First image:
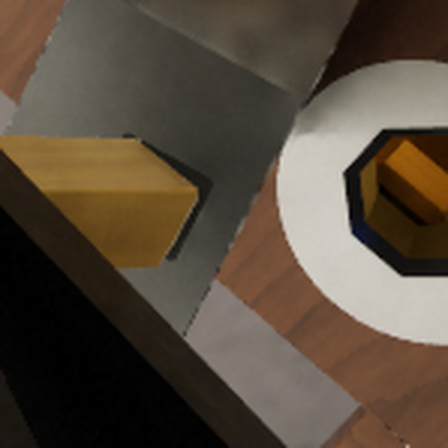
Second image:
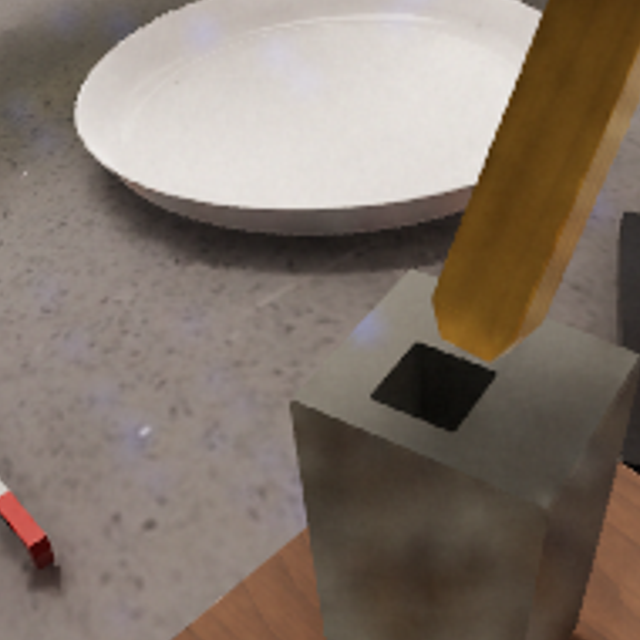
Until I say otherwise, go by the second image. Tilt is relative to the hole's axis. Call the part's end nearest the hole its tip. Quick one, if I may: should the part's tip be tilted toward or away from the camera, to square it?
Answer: Away
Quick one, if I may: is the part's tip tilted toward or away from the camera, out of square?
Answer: Toward
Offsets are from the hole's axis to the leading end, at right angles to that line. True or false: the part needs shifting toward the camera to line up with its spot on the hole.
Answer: False
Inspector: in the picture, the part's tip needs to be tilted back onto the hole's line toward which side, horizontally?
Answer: Right
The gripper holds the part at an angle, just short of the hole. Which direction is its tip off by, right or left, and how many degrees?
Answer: Left, 18 degrees
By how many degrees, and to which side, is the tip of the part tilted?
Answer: 18° to the left
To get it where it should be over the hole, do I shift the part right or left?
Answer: left
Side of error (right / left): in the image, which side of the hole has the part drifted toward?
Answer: Right
